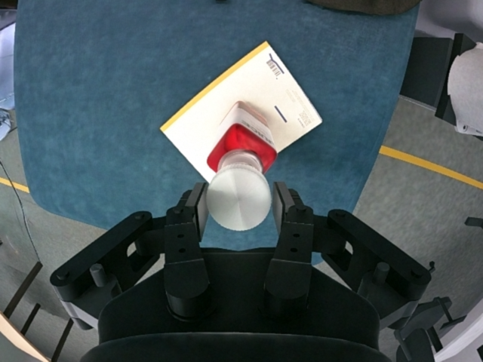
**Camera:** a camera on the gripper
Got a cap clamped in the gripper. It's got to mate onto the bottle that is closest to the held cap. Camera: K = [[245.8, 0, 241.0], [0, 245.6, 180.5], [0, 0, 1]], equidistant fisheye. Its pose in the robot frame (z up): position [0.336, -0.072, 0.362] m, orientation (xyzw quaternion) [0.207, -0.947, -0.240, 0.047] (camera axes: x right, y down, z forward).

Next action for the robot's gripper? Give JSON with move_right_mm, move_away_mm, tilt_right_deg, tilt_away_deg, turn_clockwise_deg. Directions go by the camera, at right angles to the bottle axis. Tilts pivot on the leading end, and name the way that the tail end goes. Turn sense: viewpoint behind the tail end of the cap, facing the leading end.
{"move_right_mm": 0.4, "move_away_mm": 8.6, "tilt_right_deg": 1, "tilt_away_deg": 16, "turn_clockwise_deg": 0}

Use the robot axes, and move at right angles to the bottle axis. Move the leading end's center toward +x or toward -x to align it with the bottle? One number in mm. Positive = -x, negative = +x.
3.7

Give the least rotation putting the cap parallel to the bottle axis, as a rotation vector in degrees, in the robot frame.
[-14, -7, 0]

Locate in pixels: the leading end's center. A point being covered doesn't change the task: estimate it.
[239, 193]

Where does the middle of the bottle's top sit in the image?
[240, 181]

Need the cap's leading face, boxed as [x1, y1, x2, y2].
[209, 162, 269, 221]

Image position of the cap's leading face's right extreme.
[269, 194]

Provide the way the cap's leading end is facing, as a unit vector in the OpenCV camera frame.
[0.01, -0.22, 0.98]

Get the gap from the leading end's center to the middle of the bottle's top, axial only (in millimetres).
32.1 mm

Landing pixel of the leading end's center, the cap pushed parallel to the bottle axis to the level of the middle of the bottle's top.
[240, 172]

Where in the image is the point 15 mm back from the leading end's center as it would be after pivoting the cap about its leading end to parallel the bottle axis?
[239, 205]

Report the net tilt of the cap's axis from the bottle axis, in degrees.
15.7°
